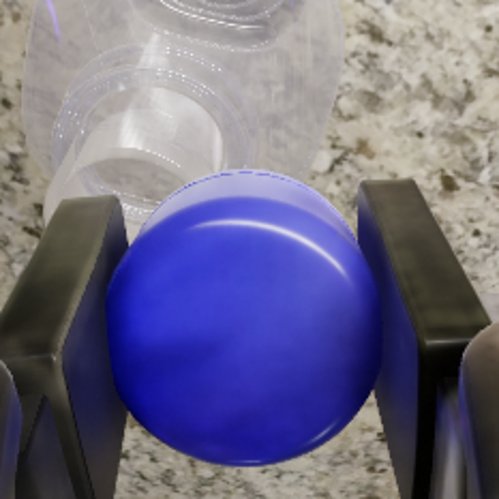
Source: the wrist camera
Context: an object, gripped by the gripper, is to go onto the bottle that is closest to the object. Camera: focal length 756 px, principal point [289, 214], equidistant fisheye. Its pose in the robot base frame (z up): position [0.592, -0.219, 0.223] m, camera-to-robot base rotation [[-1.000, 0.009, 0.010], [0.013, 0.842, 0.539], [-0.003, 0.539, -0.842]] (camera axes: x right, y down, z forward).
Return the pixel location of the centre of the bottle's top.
[128, 225]
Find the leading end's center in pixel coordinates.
[246, 286]
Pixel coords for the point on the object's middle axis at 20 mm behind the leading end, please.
[242, 338]
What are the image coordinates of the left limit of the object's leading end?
[130, 261]
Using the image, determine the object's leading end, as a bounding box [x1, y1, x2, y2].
[128, 168, 364, 395]
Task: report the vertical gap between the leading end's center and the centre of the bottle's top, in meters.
0.0105 m
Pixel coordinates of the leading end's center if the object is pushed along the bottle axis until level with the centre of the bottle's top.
[249, 240]
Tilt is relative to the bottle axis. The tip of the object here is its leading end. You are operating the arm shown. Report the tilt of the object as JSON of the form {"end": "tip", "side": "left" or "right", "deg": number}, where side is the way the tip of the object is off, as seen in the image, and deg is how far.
{"end": "tip", "side": "right", "deg": 3}
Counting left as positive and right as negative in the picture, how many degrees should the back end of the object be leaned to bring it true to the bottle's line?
-3°
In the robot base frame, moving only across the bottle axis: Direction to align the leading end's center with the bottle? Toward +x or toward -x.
+x
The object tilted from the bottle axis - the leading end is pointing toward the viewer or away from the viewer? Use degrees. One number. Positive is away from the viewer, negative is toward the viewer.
22
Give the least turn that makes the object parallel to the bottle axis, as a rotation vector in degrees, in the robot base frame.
[-22, 3, 0]
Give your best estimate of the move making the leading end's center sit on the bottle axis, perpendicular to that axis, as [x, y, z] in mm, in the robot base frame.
[17.0, -2.6, 0.0]
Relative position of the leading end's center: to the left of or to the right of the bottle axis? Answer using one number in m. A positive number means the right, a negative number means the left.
0.0172
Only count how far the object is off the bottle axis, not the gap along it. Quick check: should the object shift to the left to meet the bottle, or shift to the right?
It should shift to the left.
